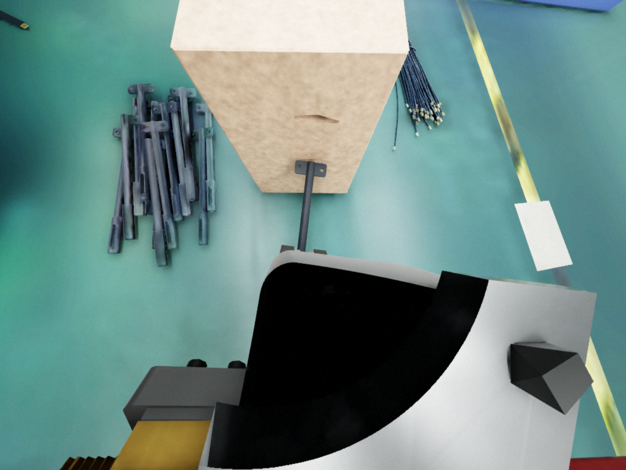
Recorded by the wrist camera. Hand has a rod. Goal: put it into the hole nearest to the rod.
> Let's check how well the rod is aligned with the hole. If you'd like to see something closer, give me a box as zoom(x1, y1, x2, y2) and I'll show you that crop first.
zoom(220, 150, 390, 320)
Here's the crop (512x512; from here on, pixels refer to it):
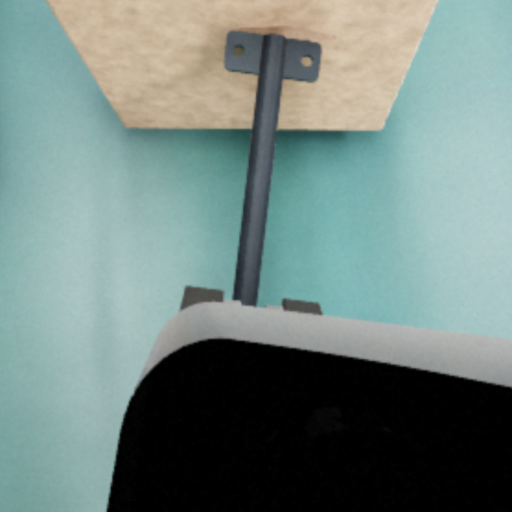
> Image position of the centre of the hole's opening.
[287, 32]
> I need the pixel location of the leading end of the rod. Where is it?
[275, 36]
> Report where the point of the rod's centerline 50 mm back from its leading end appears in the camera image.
[244, 299]
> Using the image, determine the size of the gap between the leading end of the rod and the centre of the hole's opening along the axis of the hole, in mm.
2.2 mm
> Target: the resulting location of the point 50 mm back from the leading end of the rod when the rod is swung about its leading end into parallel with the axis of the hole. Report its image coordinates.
[272, 300]
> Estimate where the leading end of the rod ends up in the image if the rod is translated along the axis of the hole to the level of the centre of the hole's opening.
[275, 26]
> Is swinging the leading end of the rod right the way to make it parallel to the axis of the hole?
no
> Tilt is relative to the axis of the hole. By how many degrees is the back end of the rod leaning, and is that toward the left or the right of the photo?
6°, toward the left.
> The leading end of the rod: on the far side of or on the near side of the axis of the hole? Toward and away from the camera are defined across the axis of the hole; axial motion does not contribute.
near side
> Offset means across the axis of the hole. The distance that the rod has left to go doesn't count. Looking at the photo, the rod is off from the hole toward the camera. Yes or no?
Yes
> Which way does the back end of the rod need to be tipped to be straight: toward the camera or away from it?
The back end needs to be tipped toward the camera.
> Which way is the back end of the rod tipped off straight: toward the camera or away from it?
The back end is tipped away from the camera.
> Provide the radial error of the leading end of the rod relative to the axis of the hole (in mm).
3.1 mm
